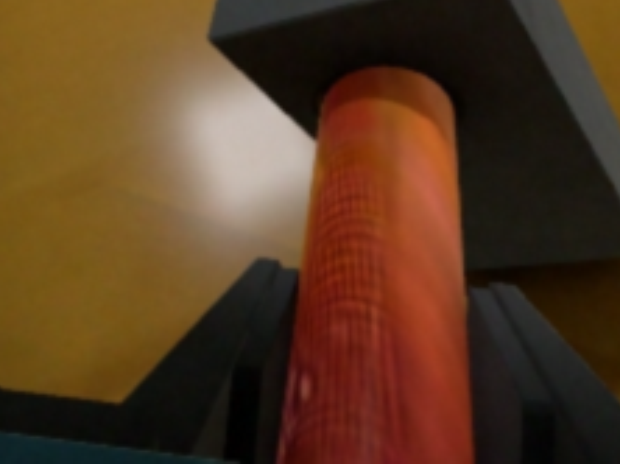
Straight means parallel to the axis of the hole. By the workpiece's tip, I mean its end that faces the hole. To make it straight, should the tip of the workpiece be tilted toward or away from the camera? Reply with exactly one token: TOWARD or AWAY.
TOWARD
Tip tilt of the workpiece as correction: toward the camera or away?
As correction, the tip should be tilted 12.6° toward the camera.
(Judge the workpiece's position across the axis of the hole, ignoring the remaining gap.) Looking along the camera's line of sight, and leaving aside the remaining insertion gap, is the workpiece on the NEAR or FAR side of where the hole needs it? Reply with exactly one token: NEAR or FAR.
NEAR
